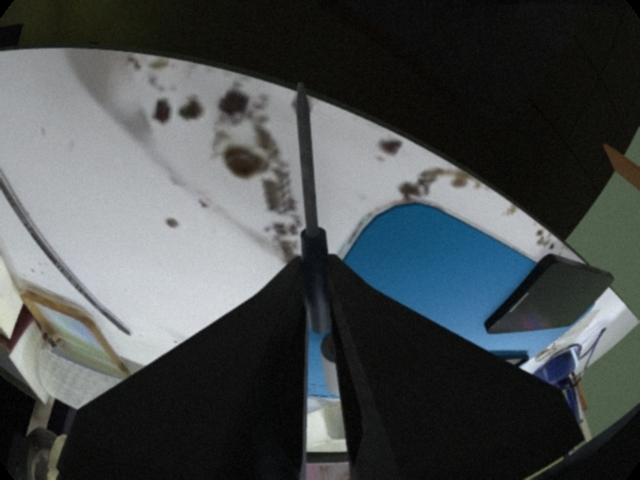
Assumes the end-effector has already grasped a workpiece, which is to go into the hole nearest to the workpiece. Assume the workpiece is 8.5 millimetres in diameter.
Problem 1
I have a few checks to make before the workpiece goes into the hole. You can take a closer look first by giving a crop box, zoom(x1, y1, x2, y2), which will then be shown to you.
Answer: zoom(270, 280, 370, 380)
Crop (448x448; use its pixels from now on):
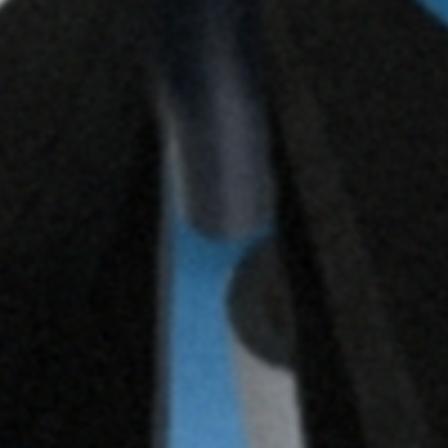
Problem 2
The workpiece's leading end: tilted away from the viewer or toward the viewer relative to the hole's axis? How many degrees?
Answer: Toward, 1°
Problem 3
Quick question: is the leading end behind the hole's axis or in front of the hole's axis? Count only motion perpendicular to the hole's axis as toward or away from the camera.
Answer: Behind
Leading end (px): (227, 209)
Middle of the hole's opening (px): (313, 296)
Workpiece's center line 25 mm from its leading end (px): (212, 25)
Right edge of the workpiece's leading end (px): (275, 206)
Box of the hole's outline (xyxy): [261, 252, 365, 342]
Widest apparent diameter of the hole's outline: 104 px
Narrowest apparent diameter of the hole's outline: 90 px
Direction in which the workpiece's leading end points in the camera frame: [0.05, 0.78, 0.62]
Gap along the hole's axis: 11.0 mm
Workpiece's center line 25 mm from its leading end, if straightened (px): (205, 31)
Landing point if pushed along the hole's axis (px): (235, 267)
